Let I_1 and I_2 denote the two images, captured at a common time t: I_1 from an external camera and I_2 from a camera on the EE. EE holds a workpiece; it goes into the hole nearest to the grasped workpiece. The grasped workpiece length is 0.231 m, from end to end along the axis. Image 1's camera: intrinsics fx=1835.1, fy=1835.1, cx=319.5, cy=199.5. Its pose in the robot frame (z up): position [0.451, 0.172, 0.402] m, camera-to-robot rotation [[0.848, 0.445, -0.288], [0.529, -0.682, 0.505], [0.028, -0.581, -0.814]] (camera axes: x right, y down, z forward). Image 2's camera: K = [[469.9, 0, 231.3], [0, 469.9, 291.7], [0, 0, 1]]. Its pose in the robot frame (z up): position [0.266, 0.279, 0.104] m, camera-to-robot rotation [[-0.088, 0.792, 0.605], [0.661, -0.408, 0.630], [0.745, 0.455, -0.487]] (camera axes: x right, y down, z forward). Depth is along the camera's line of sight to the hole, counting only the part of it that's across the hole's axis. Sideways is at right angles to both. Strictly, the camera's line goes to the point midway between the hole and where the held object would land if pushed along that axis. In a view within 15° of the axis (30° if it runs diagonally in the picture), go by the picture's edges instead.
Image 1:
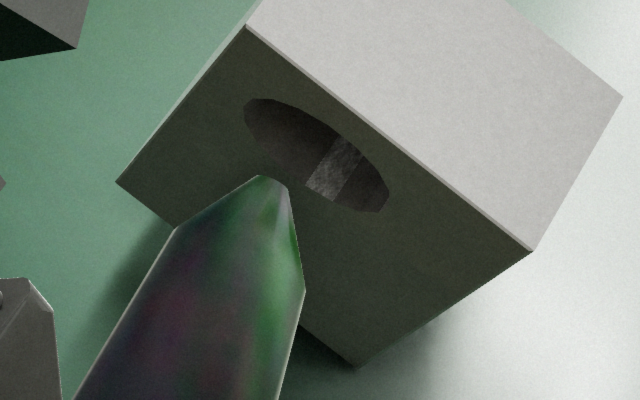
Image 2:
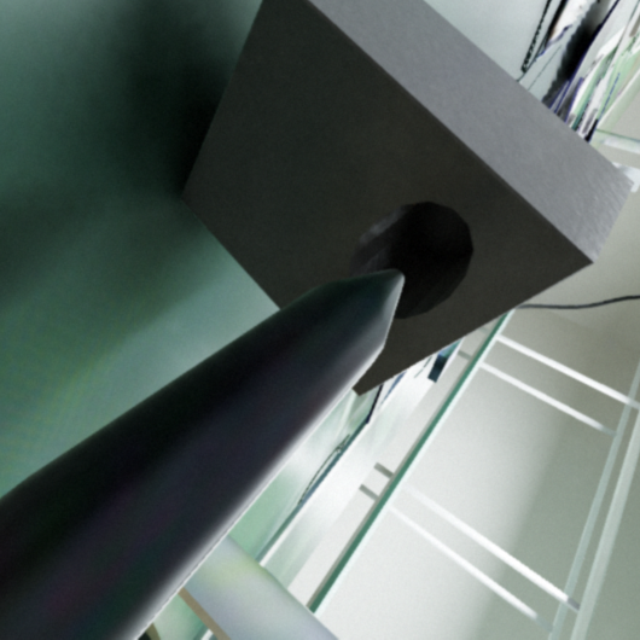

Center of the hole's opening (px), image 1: (316, 156)
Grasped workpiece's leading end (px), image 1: (271, 184)
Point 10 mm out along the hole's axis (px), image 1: (294, 187)
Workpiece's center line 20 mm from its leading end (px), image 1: (239, 260)
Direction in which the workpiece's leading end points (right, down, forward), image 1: [0.33, -0.81, 0.48]
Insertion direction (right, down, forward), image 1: [0.48, -0.71, 0.52]
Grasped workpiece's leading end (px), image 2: (392, 280)
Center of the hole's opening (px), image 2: (403, 265)
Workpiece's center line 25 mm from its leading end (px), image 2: (320, 343)
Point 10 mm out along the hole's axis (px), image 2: (384, 283)
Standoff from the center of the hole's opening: 13.1 mm
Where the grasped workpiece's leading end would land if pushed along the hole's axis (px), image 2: (417, 256)
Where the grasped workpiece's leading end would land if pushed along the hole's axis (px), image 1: (300, 142)
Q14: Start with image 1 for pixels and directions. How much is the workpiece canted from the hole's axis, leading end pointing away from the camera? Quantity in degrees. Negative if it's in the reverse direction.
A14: -2.0
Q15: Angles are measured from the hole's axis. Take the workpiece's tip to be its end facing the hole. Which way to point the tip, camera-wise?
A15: Away from the camera.
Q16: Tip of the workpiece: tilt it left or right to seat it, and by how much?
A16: Right by 10.8°
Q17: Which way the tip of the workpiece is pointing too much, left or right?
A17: It points too much to the left.
